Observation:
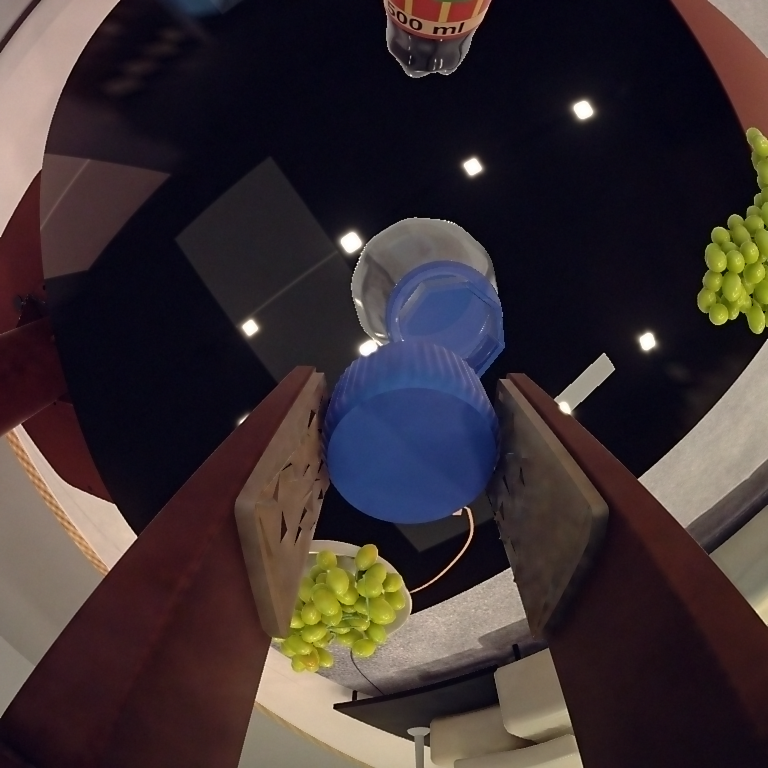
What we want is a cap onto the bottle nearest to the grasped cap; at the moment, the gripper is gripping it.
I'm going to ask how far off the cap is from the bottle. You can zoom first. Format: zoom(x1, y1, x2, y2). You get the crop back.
zoom(180, 160, 510, 490)
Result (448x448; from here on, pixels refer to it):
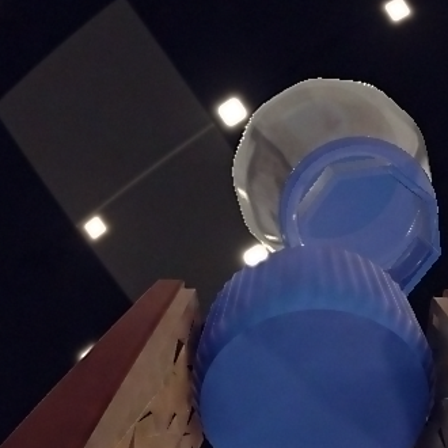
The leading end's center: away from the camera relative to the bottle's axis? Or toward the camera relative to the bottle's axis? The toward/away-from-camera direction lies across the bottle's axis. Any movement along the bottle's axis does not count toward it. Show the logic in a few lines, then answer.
Leading end at [310, 345], bottle at [372, 237]
Gap along the axis ≈ 17.0 mm
Pushed straight on, it lands at [306, 302]
Its miss has a component of 43.5 px away from the camera
Scale that way ≈ 5.59 px/mm
Offset = 43.5 / 5.59 = 7.8 mm
Final answer: away
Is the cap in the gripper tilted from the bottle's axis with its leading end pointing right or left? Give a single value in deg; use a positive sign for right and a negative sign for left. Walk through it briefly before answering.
Leading end at [310, 345]
10 mm back along its center line: [313, 384]
If it were straight, that would be at [313, 380]
The difference has a component of 1.7 px left
At about 7.9 px/mm, that's 1.7 / 7.9 = 0.2 mm
Its back end leans asin(0.2 / 10) = 1° that way, so its leading end points right
Final answer: +1
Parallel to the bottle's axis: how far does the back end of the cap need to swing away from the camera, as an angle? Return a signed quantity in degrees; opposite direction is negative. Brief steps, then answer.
If it were straight, the cap would be seen about 26° from end-on
It's seen about 30° from end-on
Its back end leans 30 - 26 = 4° away from the camera, so its leading end points toward the camera
Final answer: -4
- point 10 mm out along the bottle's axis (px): [382, 253]
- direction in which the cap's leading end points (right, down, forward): [0.02, -0.43, 0.90]
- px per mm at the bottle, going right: 5.9
